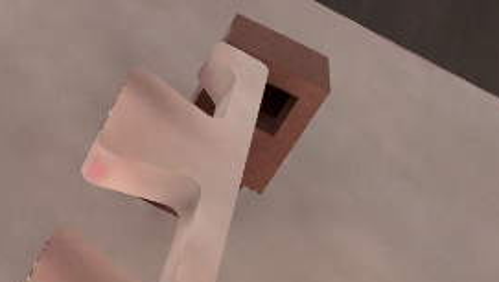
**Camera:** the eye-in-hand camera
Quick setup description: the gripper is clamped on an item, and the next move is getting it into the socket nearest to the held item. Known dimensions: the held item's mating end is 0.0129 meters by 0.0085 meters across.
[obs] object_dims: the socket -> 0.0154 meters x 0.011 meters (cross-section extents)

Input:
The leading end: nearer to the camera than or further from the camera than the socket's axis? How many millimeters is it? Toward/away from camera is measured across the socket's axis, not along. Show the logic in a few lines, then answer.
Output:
Leading end at (233, 67), socket at (257, 103)
Gap along the axis ≈ 9.1 mm
Pushed straight in, it lands at (237, 55)
Its miss has a component of 44.1 px nearer to the camera
Scale that way ≈ 4.22 px/mm
Offset = 44.1 / 4.22 = 10.5 mm
Answer: nearer, 10.5 mm
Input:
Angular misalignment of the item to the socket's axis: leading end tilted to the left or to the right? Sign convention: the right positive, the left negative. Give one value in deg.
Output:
2
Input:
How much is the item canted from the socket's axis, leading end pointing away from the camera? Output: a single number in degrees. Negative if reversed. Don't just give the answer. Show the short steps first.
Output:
If it were straight, the item would be seen about 17° from end-on
It's seen about 32° from end-on
Its rear end leans 32 - 17 = 15° further from the camera, so its leading end points nearer to the camera
Answer: -15
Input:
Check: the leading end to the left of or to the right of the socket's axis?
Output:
left
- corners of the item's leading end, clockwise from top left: (219, 39), (268, 65), (248, 94), (200, 68)
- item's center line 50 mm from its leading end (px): (187, 216)
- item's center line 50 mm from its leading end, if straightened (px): (208, 157)
